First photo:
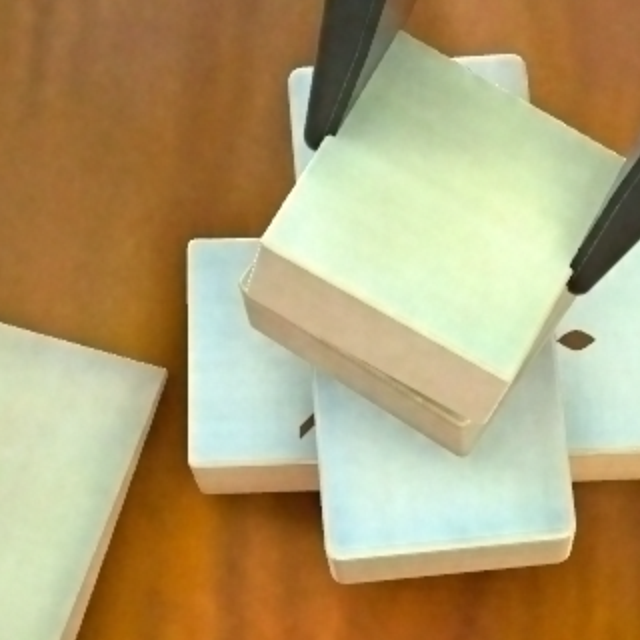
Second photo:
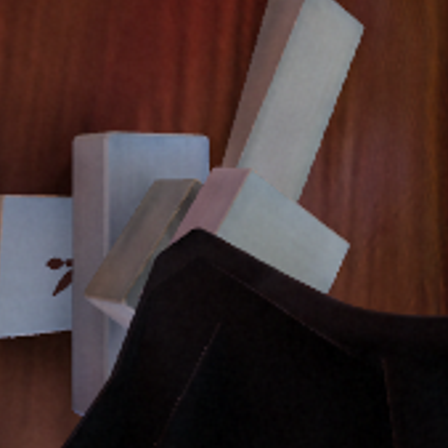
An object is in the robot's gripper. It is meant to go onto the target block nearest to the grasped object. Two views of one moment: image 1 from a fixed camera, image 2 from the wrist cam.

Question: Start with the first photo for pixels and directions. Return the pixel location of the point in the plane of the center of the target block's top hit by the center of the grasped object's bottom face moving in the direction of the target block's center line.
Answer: x=427, y=275
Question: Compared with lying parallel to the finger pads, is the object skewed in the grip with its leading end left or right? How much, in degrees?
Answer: 0°
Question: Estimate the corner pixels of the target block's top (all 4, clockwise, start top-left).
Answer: x=384, y=76, x=612, y=215, x=468, y=430, x=232, y=285
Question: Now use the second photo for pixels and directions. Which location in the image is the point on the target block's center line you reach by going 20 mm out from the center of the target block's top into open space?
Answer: x=275, y=286
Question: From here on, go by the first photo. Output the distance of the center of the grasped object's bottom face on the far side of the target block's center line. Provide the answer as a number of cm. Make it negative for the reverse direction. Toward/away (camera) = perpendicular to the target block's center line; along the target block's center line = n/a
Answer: -0.30
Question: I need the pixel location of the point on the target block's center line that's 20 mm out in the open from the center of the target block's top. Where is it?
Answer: x=423, y=185
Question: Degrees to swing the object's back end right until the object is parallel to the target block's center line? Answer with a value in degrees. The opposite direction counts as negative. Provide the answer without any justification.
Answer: -11
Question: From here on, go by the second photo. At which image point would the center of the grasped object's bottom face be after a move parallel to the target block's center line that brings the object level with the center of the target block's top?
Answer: x=207, y=263
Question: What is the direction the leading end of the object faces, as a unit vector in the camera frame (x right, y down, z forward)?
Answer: [-0.57, 0.03, 0.82]
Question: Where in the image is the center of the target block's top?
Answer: x=207, y=278
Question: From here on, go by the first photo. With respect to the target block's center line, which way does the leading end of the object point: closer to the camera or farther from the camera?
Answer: closer
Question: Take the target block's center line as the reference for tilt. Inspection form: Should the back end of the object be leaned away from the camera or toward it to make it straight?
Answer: The back end should be leaned 4° toward the camera.
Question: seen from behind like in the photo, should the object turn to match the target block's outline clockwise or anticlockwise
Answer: clockwise
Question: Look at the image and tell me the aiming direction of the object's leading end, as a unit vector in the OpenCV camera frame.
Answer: [-0.31, 0.34, 0.89]
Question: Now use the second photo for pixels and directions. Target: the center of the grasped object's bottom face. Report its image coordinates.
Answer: x=229, y=265
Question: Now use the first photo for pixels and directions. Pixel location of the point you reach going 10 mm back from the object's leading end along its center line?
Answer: x=444, y=217
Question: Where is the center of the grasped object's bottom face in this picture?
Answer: x=427, y=254
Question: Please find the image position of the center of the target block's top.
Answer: x=425, y=250
